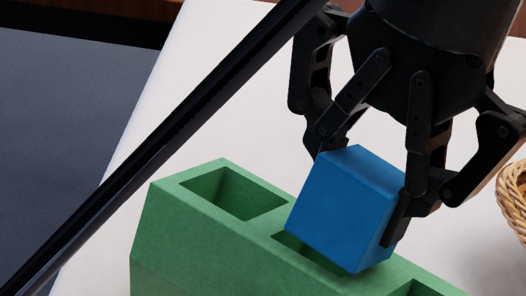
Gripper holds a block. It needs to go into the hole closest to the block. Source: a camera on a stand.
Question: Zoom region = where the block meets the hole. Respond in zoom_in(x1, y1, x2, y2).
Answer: zoom_in(220, 96, 420, 296)
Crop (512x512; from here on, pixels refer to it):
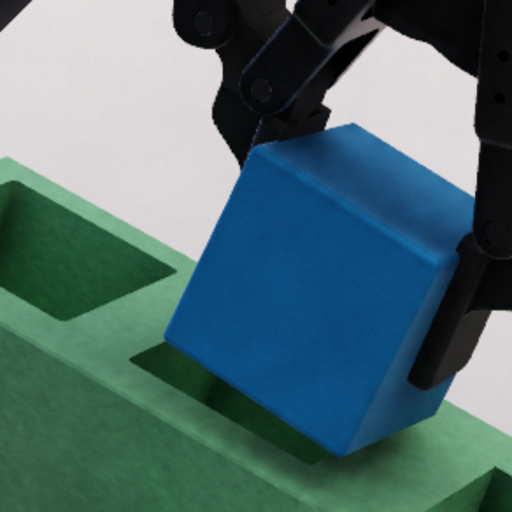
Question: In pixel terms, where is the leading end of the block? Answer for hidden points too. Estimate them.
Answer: (299, 379)
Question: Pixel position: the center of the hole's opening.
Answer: (274, 382)
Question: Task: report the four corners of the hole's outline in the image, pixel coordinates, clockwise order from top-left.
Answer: (126, 359), (240, 305), (418, 404), (310, 466)
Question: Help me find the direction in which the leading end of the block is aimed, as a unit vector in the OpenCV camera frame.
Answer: [-0.39, 0.86, 0.33]
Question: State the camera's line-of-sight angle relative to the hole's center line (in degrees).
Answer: 64
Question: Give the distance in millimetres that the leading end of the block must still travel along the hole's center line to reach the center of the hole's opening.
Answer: 9.2 mm
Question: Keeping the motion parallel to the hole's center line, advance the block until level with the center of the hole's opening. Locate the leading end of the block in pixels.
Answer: (286, 414)
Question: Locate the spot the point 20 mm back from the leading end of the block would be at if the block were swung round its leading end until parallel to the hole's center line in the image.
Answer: (327, 301)
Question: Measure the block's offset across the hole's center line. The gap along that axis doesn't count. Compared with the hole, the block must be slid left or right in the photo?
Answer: Left
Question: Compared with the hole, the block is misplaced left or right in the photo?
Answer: Right
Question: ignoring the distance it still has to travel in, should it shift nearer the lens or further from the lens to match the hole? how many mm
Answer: further from the lens, 13.3 mm
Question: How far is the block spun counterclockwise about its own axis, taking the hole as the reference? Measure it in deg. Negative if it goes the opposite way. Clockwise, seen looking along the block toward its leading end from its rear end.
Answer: 0
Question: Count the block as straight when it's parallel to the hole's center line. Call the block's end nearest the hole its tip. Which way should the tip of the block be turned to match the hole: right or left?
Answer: Right
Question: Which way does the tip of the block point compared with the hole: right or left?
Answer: Left
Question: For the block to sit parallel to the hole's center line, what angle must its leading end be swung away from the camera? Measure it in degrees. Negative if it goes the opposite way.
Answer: 4
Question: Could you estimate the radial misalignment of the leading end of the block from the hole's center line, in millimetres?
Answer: 14.2
